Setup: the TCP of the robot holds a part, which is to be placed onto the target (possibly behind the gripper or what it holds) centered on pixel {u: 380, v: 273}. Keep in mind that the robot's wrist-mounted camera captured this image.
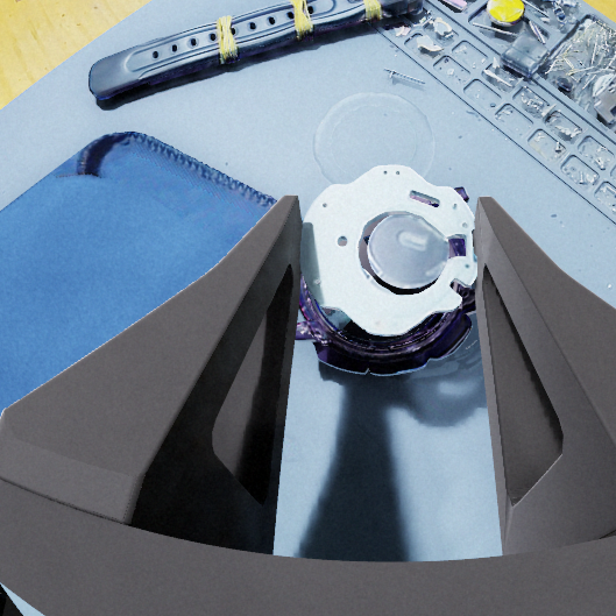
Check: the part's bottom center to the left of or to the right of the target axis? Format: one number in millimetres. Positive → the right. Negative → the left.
2.7
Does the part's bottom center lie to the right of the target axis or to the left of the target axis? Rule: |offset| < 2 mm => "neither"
right
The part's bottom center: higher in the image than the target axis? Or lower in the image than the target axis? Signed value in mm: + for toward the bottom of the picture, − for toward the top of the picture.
1.5
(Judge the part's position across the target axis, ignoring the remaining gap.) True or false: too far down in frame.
True
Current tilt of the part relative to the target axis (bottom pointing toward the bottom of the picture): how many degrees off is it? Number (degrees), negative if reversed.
2
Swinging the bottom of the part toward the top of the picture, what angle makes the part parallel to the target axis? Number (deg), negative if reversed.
2
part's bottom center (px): x=389, y=249
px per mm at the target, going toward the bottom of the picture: 3.4
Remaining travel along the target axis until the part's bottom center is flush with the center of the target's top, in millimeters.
Unclear when looking along the axis: roughly 21 to 37 mm. A look from the side would help.
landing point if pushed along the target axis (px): x=390, y=279
